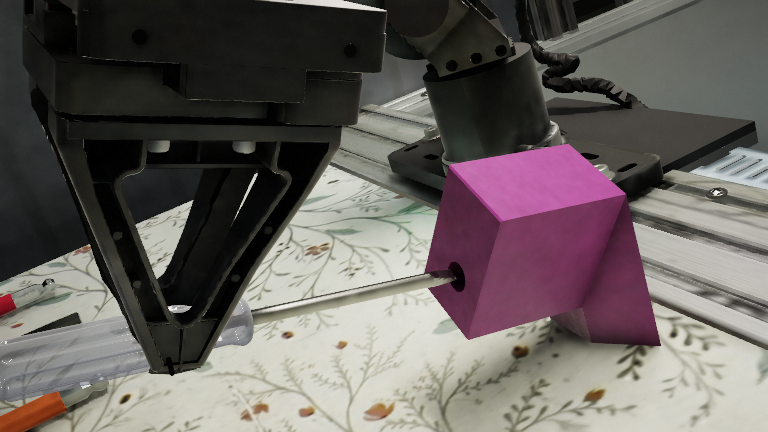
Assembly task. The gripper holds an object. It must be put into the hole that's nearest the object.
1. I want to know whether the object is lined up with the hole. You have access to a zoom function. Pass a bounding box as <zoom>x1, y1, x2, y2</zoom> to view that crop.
<zoom>350, 220, 470, 340</zoom>
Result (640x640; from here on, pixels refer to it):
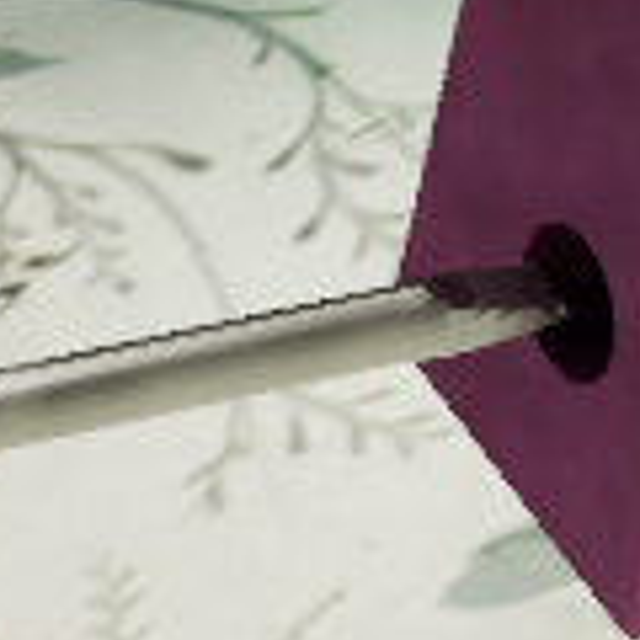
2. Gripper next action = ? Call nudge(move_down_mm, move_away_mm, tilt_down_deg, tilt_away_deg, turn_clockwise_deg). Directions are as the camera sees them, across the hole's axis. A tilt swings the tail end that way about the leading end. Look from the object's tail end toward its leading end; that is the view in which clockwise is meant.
nudge(1.0, 2.9, 1, -1, 0)
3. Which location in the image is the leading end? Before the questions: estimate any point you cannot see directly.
[550, 291]
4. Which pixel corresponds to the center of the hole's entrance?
[568, 302]
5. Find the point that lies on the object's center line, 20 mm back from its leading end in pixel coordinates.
[265, 352]
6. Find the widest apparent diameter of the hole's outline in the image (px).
167
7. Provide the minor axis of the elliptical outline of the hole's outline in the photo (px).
85
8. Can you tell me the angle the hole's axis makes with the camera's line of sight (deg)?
59
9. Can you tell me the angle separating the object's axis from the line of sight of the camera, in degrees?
60
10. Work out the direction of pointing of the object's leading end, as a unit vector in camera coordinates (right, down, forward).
[0.89, -0.15, 0.43]
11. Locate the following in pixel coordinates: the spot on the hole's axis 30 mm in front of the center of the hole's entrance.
[146, 406]
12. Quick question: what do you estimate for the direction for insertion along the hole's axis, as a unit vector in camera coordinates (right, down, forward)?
[0.88, -0.17, 0.45]
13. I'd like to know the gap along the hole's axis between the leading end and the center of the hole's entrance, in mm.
2.7
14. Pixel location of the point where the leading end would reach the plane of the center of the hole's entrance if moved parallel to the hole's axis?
[587, 282]
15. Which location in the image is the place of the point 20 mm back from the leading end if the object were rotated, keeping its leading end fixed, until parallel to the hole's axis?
[269, 359]
